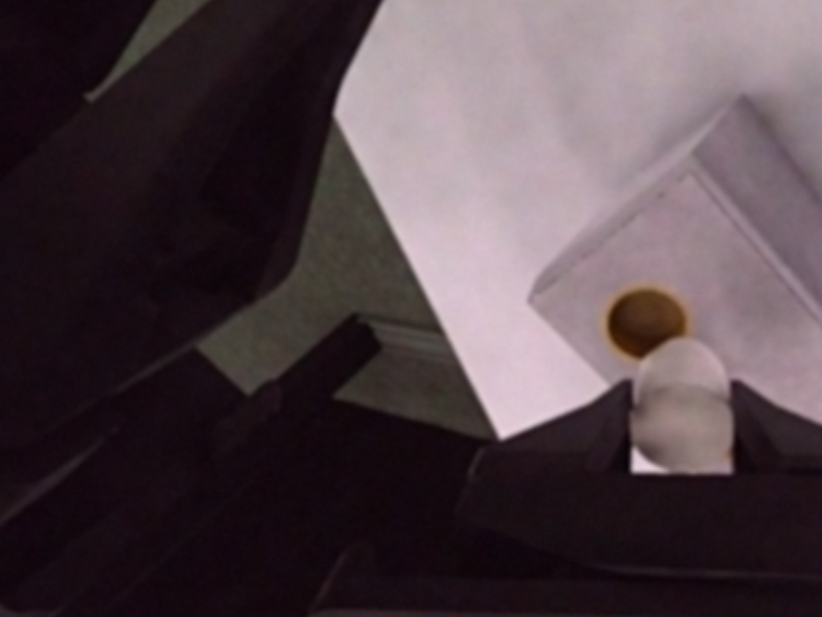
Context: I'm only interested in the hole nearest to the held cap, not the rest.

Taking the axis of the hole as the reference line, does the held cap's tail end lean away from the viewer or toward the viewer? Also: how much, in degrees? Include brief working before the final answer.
Leading end at [682, 375]
20 mm back along its center line: [682, 415]
If it were straight, that would be at [682, 416]
The difference has a component of 0.8 px toward the viewer
At about 3.25 px/mm, that's 0.8 / 3.25 = 0.2 mm
Its tail end leans asin(0.2 / 20) = 1° that way, so its leading end points away from the viewer
=> 1° toward

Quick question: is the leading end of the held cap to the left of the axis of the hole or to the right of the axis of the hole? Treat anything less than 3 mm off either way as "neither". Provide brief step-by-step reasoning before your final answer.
Leading end at [682, 375], hole at [646, 325]
Gap along the axis ≈ 24.1 mm
Pushed straight in, it lands at [681, 335]
Its miss has a component of 35.5 px to the right
Scale that way ≈ 3.21 px/mm
Offset = 35.5 / 3.21 = 11.1 mm
=> right

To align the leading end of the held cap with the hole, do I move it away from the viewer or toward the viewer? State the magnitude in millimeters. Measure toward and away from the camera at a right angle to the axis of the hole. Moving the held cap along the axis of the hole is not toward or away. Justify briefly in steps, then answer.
Leading end at [682, 375], hole at [646, 325]
Gap along the axis ≈ 24.1 mm
Pushed straight in, it lands at [681, 335]
Its miss has a component of 8.6 px away from the viewer
Scale that way ≈ 2.84 px/mm
Offset = 8.6 / 2.84 = 3.0 mm
=> 3.0 mm toward

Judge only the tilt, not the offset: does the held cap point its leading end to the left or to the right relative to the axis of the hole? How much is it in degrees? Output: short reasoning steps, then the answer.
Leading end at [682, 375]
20 mm back along its center line: [682, 415]
If it were straight, that would be at [682, 416]
The difference has a component of 0.1 px to the left
At about 3.88 px/mm, that's 0.1 / 3.88 = 0.0 mm
Its tail end leans asin(0.0 / 20) = 0° that way
=> 0°

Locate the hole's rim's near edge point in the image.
[647, 289]

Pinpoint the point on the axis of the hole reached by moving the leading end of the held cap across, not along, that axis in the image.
[643, 365]
